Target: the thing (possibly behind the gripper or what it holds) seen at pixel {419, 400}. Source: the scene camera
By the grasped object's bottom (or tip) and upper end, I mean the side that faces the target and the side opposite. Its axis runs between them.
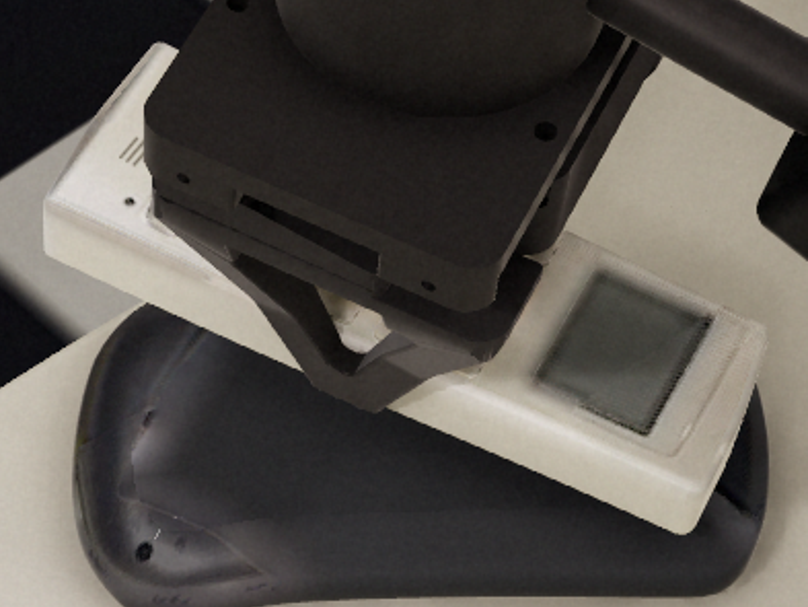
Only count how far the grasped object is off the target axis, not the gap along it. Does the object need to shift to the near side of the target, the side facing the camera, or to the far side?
near
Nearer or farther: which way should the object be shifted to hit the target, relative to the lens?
Nearer
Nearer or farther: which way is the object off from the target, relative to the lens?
Farther
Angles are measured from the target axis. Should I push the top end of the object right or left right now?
Left
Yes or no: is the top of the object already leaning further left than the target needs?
no
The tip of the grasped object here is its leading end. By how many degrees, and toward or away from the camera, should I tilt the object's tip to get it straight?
9 degrees, toward the camera.
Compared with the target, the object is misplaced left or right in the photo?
Left
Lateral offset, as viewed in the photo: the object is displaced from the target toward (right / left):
Left
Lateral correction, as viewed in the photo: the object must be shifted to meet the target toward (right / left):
Right
